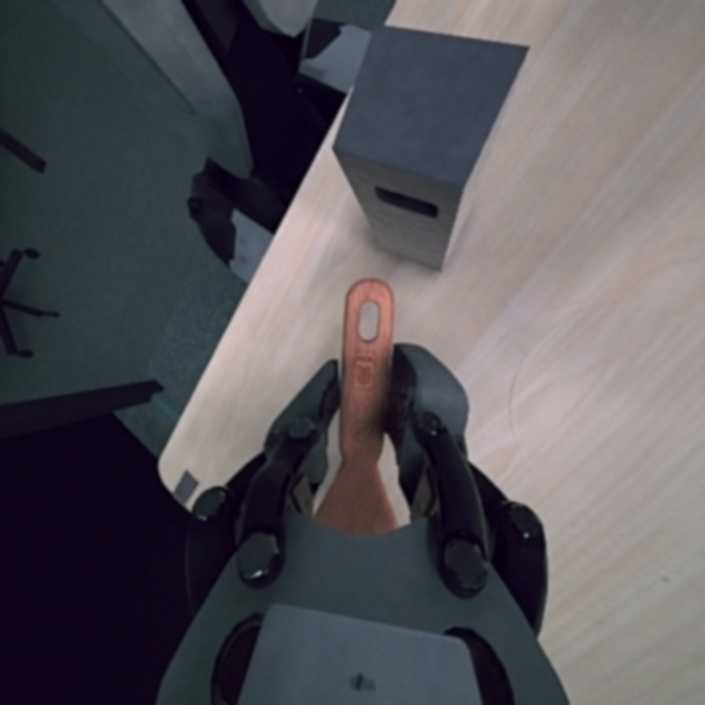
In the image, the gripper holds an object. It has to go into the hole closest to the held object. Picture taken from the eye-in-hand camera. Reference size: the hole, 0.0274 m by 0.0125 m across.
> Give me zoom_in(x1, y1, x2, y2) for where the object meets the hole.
zoom_in(170, 140, 480, 450)
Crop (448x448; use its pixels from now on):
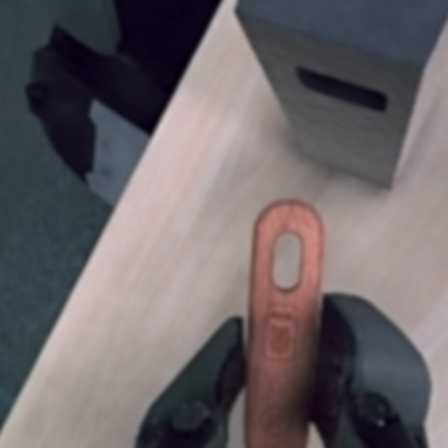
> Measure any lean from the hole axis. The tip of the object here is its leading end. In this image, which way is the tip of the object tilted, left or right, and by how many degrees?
Left, 20 degrees
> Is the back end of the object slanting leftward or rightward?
It slants rightward.
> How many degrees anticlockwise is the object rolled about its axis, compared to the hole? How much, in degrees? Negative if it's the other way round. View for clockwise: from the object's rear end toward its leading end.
-14
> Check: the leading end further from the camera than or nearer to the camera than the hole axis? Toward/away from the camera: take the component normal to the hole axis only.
further
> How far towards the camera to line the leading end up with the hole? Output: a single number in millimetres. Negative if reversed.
15.2
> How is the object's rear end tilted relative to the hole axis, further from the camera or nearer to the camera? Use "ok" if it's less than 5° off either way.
ok
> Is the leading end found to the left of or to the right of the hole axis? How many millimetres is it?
1.1 mm left
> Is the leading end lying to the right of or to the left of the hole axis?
left
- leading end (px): (290, 200)
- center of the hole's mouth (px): (341, 90)
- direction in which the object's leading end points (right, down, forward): [0.06, -0.98, -0.17]
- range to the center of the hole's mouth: 11.9 cm
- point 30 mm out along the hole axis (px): (297, 192)
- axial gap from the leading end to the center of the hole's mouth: 31.1 mm
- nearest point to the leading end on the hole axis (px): (296, 196)
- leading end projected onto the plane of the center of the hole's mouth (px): (329, 108)
